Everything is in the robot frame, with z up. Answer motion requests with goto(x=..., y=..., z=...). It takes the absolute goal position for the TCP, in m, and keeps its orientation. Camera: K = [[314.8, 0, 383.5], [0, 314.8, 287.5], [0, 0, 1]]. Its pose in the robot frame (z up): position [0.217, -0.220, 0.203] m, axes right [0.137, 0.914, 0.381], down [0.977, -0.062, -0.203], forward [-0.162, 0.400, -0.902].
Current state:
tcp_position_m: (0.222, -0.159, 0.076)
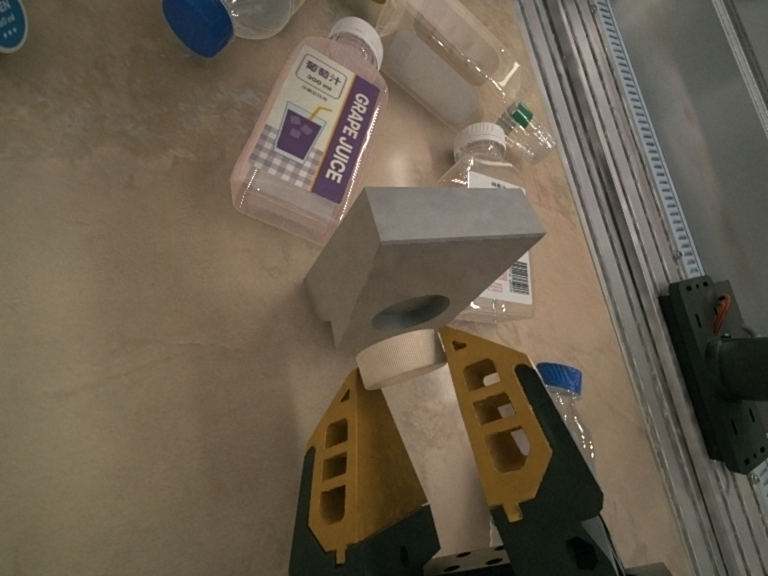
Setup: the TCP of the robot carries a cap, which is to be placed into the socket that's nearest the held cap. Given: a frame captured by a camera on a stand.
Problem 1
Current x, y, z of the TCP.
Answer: (0.222, -0.159, 0.076)
